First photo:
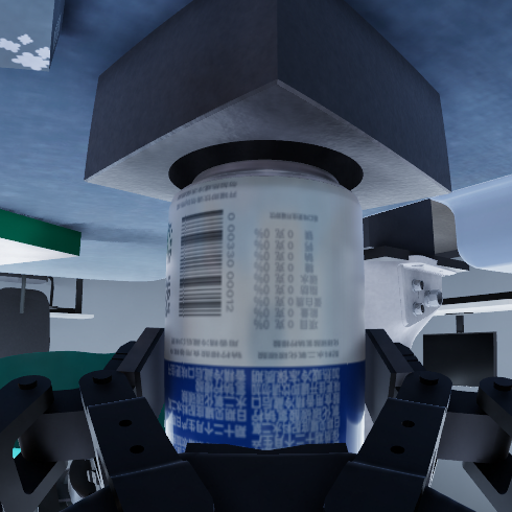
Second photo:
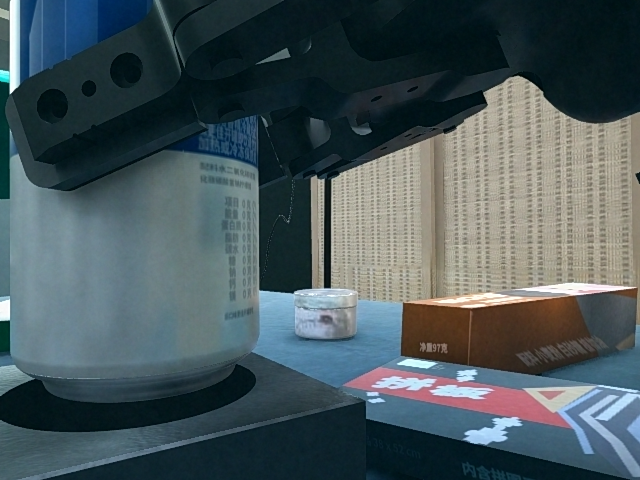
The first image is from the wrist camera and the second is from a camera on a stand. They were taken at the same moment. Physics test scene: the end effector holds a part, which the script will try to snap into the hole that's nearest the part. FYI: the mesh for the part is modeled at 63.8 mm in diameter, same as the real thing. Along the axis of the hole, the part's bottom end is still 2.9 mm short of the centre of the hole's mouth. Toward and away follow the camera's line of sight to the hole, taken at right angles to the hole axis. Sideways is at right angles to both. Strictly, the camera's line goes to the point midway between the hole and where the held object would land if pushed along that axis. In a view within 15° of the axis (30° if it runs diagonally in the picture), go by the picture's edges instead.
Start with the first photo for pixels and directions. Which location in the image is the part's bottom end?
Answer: (265, 184)
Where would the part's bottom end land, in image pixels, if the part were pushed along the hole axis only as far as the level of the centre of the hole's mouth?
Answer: (265, 176)
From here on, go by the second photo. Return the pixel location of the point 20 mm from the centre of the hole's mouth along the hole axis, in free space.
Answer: (136, 314)
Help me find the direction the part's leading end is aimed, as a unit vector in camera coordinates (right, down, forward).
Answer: [0.01, 1.00, -0.01]
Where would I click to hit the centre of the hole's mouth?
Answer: (136, 385)
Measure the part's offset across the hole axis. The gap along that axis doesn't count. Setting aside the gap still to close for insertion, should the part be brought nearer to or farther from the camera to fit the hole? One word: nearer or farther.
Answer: farther
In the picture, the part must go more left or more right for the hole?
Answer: More left
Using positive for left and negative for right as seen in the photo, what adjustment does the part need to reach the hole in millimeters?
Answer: +2.4 mm
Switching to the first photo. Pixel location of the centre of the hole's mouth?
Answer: (265, 179)
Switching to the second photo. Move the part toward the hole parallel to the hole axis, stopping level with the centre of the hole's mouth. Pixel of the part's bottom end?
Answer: (145, 385)
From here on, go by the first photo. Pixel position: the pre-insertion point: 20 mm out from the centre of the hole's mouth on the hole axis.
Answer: (265, 235)
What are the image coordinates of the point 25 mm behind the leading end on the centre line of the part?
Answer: (265, 257)
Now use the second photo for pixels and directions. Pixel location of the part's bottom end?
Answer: (145, 375)
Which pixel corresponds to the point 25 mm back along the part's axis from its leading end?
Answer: (145, 286)
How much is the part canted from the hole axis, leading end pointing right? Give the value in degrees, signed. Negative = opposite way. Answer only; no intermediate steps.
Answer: 0.2
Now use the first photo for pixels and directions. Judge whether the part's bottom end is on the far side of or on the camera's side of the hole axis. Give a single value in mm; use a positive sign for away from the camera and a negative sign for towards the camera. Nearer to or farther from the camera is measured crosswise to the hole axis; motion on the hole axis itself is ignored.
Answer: -2.7
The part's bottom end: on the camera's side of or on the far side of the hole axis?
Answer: Camera's side
